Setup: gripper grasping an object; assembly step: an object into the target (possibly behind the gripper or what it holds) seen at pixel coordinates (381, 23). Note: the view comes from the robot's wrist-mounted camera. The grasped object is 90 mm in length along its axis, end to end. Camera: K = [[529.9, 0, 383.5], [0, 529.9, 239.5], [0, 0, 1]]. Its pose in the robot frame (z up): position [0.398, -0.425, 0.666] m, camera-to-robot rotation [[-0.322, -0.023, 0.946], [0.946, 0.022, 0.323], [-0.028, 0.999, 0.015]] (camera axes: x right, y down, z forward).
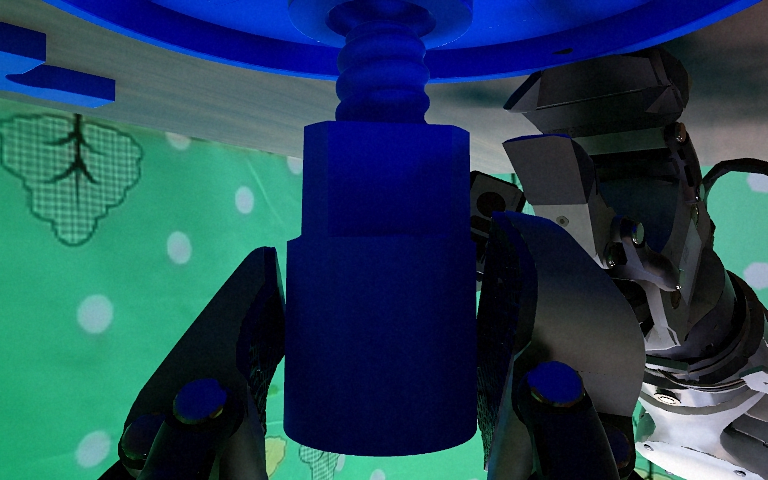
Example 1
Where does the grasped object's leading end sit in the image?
[382, 36]

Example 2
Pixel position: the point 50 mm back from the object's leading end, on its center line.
[381, 246]

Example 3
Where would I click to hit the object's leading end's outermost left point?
[345, 35]

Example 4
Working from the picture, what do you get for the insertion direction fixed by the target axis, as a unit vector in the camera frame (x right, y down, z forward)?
[0.03, -1.00, -0.01]

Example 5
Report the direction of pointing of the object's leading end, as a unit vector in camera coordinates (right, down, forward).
[0.01, -1.00, 0.07]

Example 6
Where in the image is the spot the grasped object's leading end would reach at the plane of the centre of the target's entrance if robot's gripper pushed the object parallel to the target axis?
[383, 22]

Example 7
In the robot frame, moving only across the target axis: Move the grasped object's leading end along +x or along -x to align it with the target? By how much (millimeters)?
+x, 0.6 mm

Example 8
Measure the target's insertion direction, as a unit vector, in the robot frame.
[0.00, 0.00, -1.00]

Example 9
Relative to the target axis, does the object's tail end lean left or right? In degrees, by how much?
Right, 1°

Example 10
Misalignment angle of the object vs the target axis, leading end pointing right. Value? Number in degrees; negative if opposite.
-1

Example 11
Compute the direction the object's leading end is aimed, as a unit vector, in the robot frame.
[0.08, 0.01, -1.00]

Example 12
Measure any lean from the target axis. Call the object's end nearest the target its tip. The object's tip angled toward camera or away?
away

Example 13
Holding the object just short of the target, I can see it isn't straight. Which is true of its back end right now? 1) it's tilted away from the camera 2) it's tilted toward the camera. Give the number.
2

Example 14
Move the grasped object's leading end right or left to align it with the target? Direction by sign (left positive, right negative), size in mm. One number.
0.4
